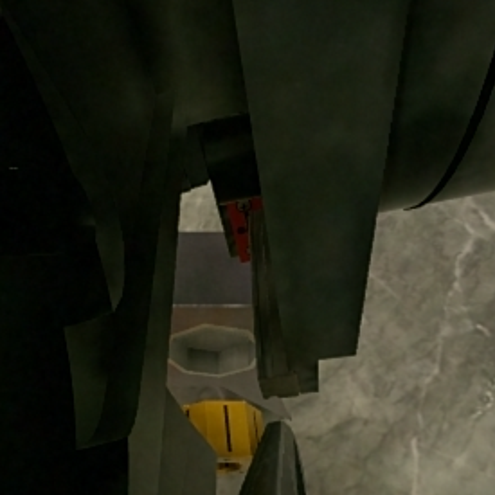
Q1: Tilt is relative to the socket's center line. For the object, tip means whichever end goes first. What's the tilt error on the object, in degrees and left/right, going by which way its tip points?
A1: 5° left
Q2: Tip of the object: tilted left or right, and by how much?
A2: Left by 5°
